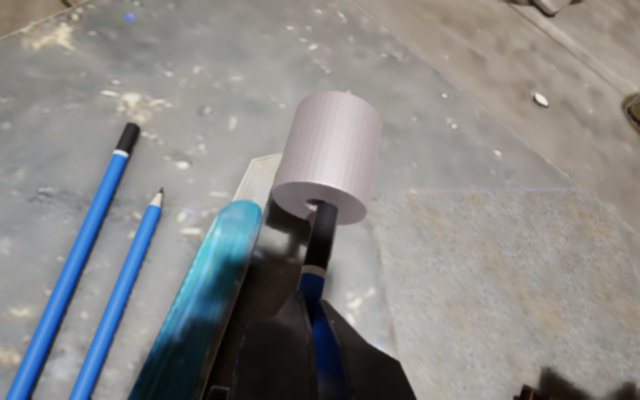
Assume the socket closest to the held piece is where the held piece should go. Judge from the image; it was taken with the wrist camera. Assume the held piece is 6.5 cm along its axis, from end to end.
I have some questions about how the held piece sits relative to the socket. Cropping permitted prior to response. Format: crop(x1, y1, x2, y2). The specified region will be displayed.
crop(250, 140, 400, 290)
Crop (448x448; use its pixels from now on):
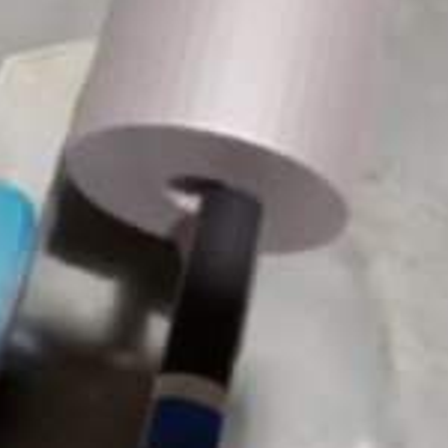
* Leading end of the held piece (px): (234, 195)
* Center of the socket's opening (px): (205, 196)
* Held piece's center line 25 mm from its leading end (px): (189, 402)
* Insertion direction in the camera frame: [0.21, -0.89, 0.41]
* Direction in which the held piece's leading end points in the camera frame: [0.20, -0.82, 0.53]
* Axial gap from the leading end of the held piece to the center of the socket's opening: 2.6 mm
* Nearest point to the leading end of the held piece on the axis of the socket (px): (201, 216)
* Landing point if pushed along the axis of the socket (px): (238, 174)
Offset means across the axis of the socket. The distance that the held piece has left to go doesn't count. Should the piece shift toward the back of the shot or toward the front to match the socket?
Toward the back
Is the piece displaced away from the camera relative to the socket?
No
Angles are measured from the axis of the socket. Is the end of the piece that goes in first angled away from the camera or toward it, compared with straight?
away
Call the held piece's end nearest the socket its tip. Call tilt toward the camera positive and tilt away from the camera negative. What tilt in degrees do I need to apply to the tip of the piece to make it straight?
+8°
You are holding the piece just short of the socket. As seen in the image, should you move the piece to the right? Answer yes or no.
No
